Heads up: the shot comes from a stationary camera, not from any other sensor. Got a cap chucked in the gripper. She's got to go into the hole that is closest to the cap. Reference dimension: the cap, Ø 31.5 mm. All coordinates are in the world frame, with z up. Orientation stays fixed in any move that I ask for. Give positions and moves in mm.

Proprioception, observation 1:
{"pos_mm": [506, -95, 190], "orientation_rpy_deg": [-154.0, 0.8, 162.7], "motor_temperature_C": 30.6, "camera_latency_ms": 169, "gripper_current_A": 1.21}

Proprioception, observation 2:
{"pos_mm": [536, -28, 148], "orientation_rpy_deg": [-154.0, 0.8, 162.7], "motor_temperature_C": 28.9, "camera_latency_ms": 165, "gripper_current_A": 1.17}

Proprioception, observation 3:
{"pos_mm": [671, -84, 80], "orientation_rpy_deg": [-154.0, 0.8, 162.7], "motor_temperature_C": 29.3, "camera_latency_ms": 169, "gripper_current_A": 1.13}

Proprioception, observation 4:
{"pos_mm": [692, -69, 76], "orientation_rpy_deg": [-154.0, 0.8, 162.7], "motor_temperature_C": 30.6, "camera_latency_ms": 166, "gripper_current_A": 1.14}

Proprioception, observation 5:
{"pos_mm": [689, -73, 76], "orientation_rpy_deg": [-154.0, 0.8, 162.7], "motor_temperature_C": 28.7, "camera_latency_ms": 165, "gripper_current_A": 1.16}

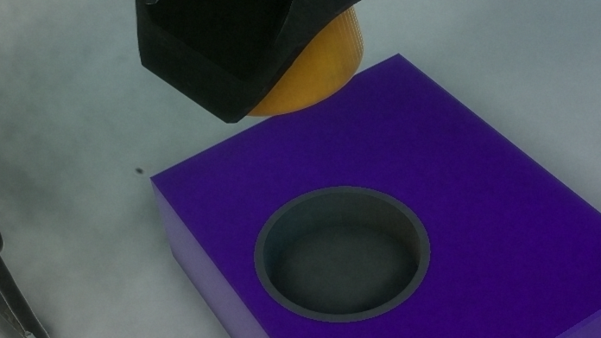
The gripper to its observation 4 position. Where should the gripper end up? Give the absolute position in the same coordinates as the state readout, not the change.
[692, -69, 76]
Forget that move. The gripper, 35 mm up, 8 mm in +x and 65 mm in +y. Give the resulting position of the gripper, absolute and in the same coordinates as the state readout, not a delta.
[697, -8, 111]
